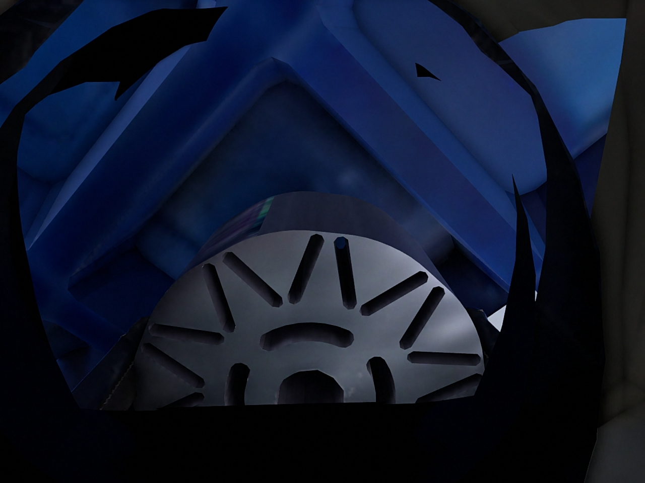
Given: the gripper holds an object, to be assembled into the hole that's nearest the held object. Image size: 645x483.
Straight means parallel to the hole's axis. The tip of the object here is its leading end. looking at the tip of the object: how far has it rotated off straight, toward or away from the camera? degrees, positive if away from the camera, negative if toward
+11°
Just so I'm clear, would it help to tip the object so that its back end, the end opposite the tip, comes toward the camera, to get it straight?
No
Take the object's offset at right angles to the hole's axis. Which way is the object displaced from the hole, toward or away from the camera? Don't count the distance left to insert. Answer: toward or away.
toward
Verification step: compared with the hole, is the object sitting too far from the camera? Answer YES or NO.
NO
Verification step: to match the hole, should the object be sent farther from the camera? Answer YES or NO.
YES
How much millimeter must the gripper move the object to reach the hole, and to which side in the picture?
6.7 mm to the left
